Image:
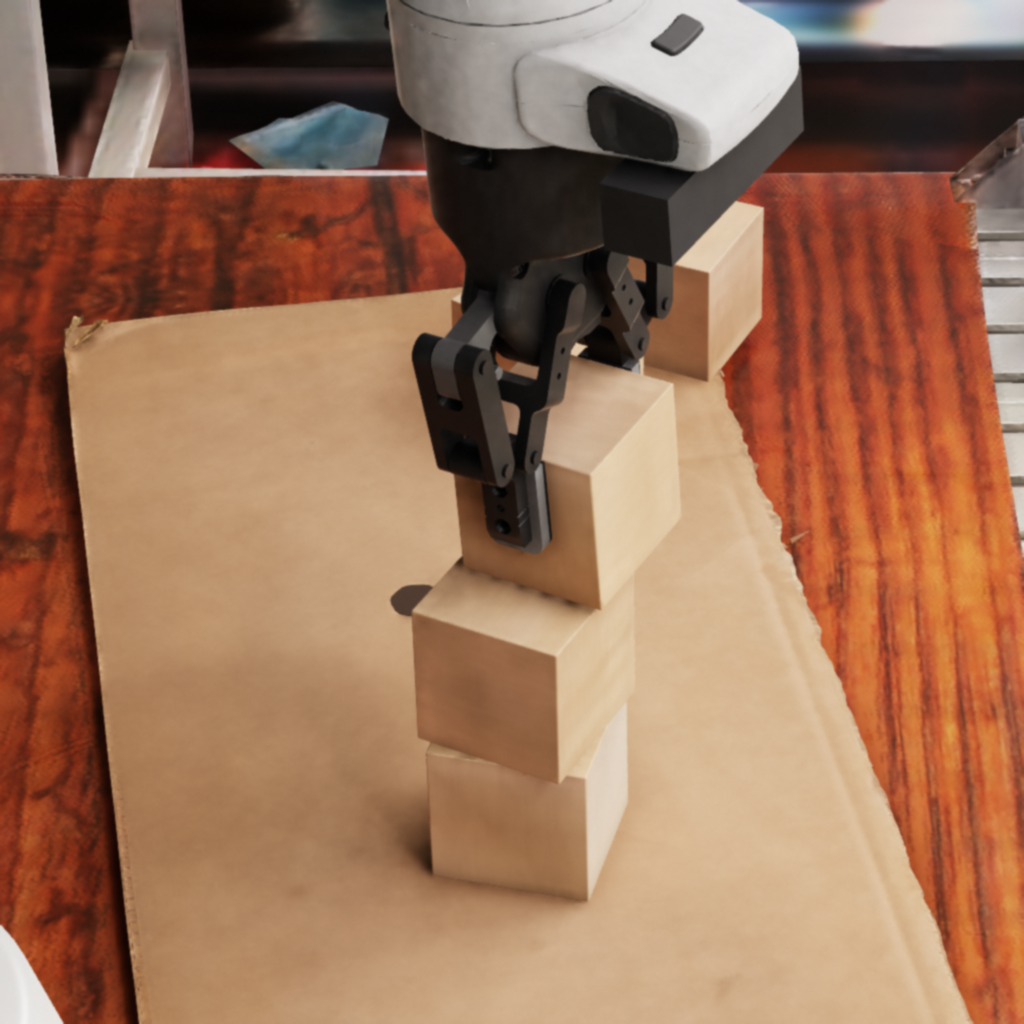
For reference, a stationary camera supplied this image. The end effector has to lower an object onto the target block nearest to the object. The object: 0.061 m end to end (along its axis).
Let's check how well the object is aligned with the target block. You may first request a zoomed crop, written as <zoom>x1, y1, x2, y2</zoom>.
<zoom>240, 220, 860, 840</zoom>
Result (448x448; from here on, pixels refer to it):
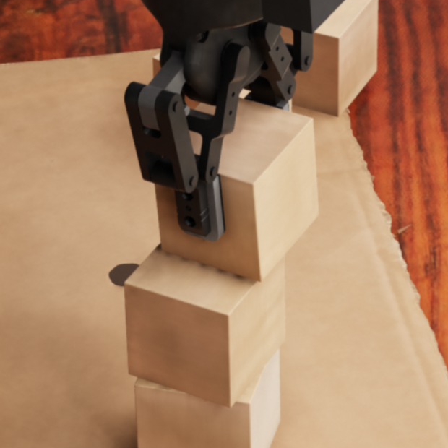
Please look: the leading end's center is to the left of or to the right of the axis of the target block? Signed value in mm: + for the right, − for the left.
18.2
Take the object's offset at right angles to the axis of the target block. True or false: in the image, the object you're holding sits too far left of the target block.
False
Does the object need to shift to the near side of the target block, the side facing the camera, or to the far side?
near
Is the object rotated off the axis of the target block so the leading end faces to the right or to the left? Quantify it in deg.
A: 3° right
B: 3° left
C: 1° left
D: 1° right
A
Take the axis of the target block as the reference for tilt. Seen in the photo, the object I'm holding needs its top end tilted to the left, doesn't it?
No
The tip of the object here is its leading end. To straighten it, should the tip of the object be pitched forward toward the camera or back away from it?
The tip should be pitched forward toward the camera.
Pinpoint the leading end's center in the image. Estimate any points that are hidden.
[240, 233]
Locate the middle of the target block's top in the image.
[204, 265]
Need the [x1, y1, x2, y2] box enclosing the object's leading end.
[160, 185, 319, 282]
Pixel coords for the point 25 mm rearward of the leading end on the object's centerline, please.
[237, 193]
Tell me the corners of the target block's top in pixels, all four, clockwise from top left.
[181, 217], [285, 248], [228, 315], [122, 282]
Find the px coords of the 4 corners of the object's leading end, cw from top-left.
[220, 185], [319, 215], [261, 282], [160, 251]
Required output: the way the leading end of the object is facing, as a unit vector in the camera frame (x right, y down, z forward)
[0.08, 0.79, 0.61]
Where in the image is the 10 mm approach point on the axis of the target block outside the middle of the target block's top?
[204, 249]
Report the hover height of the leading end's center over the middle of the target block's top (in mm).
3.8 mm
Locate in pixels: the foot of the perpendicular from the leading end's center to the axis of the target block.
[204, 259]
